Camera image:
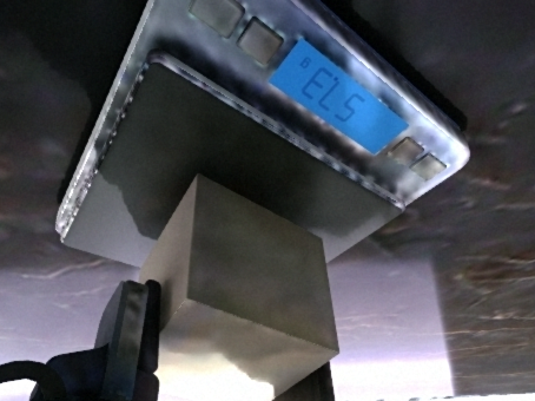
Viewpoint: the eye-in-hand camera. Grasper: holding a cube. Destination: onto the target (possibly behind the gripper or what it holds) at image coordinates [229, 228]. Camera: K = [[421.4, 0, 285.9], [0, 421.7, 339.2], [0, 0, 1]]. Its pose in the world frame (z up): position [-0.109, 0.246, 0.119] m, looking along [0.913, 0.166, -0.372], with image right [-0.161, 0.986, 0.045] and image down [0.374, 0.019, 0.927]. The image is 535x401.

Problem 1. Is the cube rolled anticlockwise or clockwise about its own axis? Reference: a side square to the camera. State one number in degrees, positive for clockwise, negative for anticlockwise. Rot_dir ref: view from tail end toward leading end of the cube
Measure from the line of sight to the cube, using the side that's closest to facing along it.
+28
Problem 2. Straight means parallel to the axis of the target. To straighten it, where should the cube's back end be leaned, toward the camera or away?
It should be leaned away from the camera.
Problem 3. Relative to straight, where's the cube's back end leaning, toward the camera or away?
It's leaning toward the camera.
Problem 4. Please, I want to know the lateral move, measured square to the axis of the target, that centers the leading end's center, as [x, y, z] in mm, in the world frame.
[0.0, -0.1, 0.0]
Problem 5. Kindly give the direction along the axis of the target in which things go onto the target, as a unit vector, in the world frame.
[0.00, 0.00, -1.00]
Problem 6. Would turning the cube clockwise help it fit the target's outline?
Yes.
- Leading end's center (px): (229, 253)
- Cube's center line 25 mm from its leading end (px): (228, 305)
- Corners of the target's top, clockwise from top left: (149, 50), (410, 210), (264, 305), (58, 244)
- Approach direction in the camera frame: [-0.04, -0.93, 0.37]
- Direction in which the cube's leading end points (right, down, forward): [-0.06, -0.83, 0.55]
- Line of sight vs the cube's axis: 45 degrees
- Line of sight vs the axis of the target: 53 degrees
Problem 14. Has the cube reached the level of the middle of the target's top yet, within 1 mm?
No
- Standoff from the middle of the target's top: 11.5 mm
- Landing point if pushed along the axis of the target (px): (229, 228)
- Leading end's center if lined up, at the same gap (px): (229, 253)
